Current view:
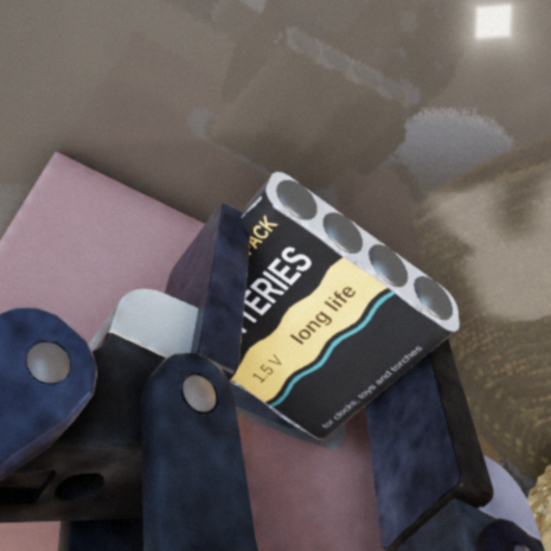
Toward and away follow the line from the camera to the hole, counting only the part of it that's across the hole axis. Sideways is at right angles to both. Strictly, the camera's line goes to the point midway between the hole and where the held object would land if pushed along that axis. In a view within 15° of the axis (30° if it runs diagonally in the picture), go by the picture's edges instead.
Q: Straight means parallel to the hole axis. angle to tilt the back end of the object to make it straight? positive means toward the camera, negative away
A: +2°

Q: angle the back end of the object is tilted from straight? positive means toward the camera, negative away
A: -2°

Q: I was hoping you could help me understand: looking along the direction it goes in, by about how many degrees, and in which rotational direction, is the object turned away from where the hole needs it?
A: 12° clockwise

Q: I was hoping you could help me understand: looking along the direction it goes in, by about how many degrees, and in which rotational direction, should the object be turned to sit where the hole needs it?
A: 12° counterclockwise

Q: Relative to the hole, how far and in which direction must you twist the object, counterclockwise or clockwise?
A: Twist it 12° counterclockwise.

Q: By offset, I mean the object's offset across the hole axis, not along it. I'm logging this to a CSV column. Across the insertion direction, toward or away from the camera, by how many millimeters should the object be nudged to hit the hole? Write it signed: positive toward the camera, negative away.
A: 2

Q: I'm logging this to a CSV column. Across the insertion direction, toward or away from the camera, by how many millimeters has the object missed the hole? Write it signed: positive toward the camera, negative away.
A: -2

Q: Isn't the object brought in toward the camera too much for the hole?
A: No

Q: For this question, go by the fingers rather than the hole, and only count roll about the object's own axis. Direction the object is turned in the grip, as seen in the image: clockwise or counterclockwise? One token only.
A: clockwise
